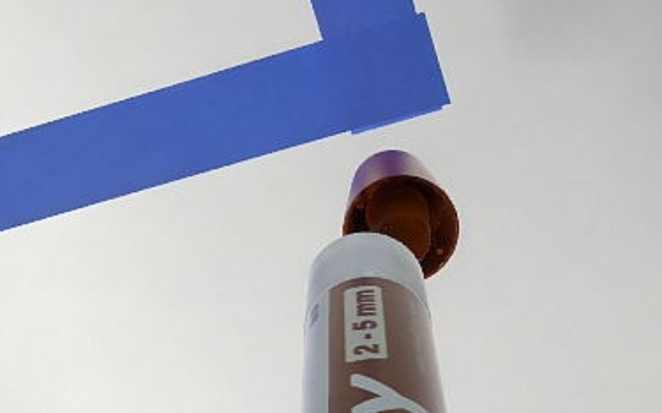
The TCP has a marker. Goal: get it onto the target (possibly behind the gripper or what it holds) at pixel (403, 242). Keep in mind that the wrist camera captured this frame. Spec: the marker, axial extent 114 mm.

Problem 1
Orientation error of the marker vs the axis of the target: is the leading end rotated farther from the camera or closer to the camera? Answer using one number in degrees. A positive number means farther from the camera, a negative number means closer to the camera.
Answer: 0

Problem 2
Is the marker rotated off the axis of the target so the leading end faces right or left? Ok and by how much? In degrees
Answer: right, 1 degree

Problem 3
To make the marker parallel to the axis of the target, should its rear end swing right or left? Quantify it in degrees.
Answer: right, 1 degree

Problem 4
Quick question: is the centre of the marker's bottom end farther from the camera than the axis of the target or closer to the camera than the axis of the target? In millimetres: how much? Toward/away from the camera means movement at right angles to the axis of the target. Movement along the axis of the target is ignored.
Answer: farther, 1 mm

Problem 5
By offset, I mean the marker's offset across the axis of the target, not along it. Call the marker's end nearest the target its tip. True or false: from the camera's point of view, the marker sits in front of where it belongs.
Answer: False

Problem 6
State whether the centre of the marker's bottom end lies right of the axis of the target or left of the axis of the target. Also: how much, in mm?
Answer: left, 7 mm

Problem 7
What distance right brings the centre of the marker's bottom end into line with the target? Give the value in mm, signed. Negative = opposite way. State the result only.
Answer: 7
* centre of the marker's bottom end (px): [365, 286]
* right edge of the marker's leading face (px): [423, 277]
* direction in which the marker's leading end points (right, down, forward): [0.01, -0.44, 0.90]
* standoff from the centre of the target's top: 13 mm
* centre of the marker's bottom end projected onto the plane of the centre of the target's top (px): [361, 255]
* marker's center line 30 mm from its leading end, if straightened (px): [376, 375]
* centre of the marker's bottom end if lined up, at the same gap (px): [410, 273]
